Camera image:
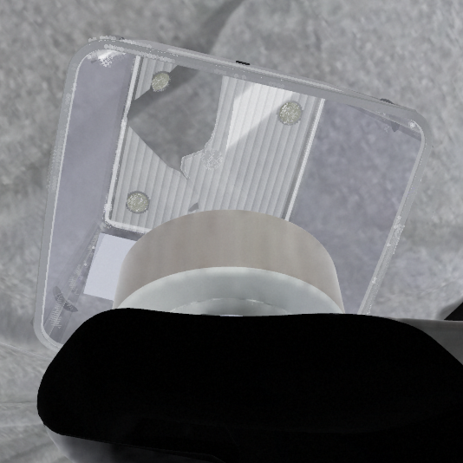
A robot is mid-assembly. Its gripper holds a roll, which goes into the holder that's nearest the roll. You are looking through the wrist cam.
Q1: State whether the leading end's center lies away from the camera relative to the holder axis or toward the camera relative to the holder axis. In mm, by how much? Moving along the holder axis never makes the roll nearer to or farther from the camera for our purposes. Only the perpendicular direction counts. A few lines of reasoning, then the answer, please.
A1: Leading end at (227, 291), holder at (222, 249)
Gap along the axis ≈ 20.8 mm
Pushed straight in, it lands at (222, 250)
Its miss has a component of 1.2 px away from the camera
Scale that way ≈ 3.08 px/mm
Offset = 1.2 / 3.08 = 0.4 mm
Final answer: away, 0.4 mm

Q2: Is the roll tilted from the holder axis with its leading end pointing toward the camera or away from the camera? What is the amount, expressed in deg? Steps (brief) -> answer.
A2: Leading end at (227, 291)
10 mm back along its center line: (228, 323)
If it were straight, that would be at (230, 315)
The difference has a component of 7.6 px away from the camera
At about 3.37 px/mm, that's 7.6 / 3.37 = 2.3 mm
Its back end leans asin(2.3 / 10) = 13° that way, so its leading end points toward the camera
Final answer: toward, 13°

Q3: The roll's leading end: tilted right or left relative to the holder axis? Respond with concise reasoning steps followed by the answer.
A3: Leading end at (227, 291)
10 mm back along its center line: (228, 323)
If it were straight, that would be at (230, 315)
The difference has a component of 3.6 px left
At about 4.35 px/mm, that's 3.6 / 4.35 = 0.8 mm
Its back end leans asin(0.8 / 10) = 5° that way, so its leading end points right
Final answer: right
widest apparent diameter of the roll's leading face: 218 px
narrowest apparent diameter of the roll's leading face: 146 px
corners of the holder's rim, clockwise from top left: (81, 42), (432, 123), (328, 388), (39, 343)
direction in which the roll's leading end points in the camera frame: [-0.03, -0.46, 0.89]
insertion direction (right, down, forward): [-0.09, -0.24, 0.97]
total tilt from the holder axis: 14°
